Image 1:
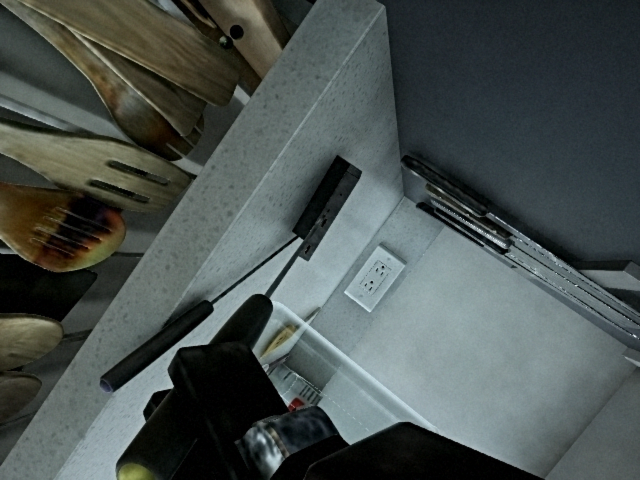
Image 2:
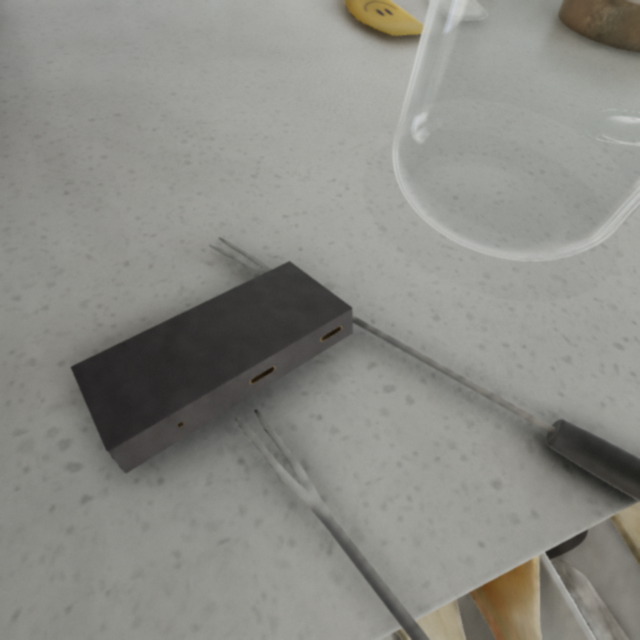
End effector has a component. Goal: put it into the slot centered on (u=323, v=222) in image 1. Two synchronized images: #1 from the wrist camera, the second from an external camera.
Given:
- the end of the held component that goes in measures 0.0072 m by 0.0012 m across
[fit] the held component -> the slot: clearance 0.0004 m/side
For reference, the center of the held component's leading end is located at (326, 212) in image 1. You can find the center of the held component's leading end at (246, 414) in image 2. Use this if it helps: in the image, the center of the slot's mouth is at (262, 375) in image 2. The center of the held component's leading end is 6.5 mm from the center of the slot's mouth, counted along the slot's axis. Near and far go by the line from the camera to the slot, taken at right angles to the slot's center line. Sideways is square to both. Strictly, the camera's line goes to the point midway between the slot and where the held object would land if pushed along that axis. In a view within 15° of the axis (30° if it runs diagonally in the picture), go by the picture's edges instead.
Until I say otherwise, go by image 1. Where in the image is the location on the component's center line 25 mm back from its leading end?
(319, 221)

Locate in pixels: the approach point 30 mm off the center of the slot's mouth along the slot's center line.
(317, 235)

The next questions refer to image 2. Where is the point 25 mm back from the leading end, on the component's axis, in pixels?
(301, 485)

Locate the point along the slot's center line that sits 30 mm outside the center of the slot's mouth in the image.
(328, 448)

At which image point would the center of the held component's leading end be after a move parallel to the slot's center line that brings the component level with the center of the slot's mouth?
(234, 399)

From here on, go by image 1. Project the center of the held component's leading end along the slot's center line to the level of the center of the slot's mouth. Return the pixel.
(327, 210)

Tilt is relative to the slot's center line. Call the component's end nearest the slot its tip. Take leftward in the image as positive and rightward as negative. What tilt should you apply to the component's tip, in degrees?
2°

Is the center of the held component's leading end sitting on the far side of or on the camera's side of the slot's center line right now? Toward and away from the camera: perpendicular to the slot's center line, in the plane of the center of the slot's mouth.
Camera's side

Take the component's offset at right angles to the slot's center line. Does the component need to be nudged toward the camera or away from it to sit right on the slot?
Away from it

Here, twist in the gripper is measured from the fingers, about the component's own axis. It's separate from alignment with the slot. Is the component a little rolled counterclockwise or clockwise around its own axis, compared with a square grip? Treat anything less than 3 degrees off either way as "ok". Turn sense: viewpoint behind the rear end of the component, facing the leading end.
Clockwise

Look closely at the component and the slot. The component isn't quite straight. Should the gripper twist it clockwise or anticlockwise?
anticlockwise

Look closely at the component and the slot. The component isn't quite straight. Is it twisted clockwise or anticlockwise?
clockwise
